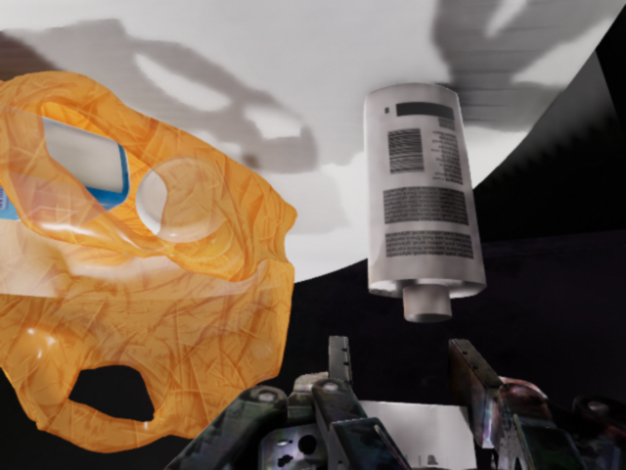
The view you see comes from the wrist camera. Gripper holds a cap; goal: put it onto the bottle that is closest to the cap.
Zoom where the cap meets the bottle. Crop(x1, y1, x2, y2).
crop(320, 240, 550, 470)
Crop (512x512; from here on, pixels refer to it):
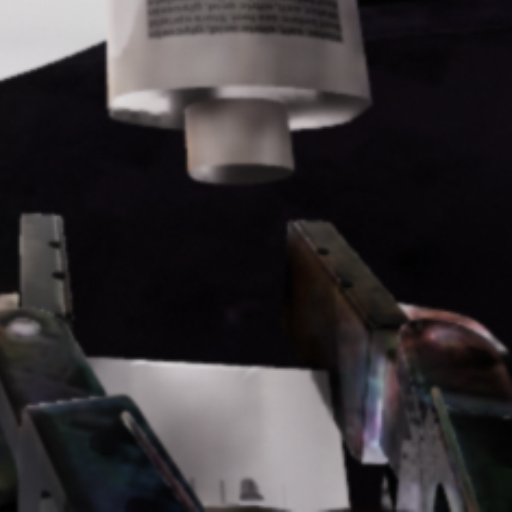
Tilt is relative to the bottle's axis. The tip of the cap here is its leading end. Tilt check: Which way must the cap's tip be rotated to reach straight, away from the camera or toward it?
The tip must be rotated 2° toward the camera.
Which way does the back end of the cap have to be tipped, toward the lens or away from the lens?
Away from the lens
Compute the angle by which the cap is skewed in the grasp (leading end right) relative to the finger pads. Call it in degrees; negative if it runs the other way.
1
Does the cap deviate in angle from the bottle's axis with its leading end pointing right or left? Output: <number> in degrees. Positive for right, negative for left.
1
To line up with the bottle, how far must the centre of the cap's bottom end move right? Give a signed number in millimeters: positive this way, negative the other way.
11.6
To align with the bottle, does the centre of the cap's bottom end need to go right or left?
right
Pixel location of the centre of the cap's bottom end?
(184, 364)
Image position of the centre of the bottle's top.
(241, 174)
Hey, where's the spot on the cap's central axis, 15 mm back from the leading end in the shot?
(189, 467)
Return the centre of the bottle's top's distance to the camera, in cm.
16.5 cm
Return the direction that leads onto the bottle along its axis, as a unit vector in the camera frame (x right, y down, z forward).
[0.03, -0.92, 0.40]
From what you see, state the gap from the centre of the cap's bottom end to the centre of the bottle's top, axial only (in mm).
31.3 mm
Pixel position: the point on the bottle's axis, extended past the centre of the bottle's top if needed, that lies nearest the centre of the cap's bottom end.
(257, 367)
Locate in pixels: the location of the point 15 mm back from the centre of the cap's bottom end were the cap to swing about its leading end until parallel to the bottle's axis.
(190, 467)
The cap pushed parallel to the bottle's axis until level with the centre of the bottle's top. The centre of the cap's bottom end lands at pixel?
(174, 176)
